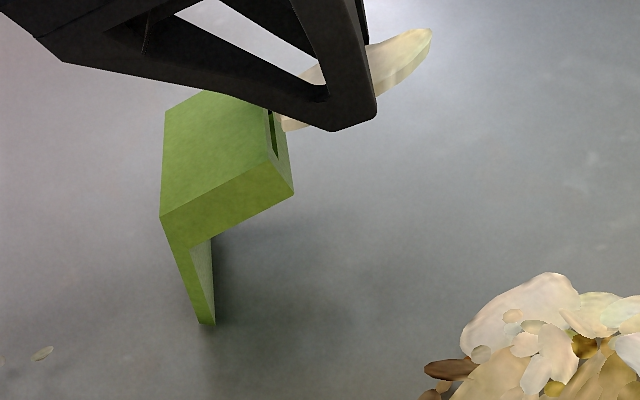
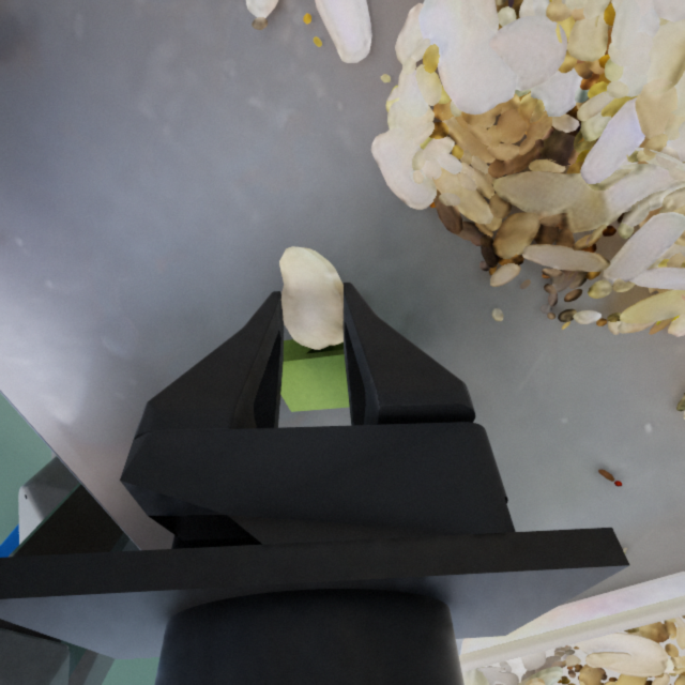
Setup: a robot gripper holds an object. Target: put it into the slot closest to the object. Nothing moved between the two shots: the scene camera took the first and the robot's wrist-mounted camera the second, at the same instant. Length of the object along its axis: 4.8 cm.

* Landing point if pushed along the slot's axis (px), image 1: (268, 114)
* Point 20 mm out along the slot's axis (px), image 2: (320, 310)
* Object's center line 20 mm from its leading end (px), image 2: (313, 311)

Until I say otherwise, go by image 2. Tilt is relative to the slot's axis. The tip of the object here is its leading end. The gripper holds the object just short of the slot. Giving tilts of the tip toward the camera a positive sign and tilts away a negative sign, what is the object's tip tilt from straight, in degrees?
-6°
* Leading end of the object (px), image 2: (321, 348)
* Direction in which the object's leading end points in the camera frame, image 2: [0.10, 0.70, 0.70]
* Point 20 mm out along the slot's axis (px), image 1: (336, 94)

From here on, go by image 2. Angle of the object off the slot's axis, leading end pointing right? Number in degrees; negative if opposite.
-10
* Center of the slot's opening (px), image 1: (272, 129)
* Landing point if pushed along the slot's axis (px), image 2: (322, 351)
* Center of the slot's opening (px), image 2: (336, 347)
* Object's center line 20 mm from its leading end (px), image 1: (337, 83)

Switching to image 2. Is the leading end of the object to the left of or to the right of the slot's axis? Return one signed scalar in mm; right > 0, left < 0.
-6

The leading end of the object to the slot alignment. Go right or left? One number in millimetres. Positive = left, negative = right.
-6
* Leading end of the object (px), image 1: (274, 110)
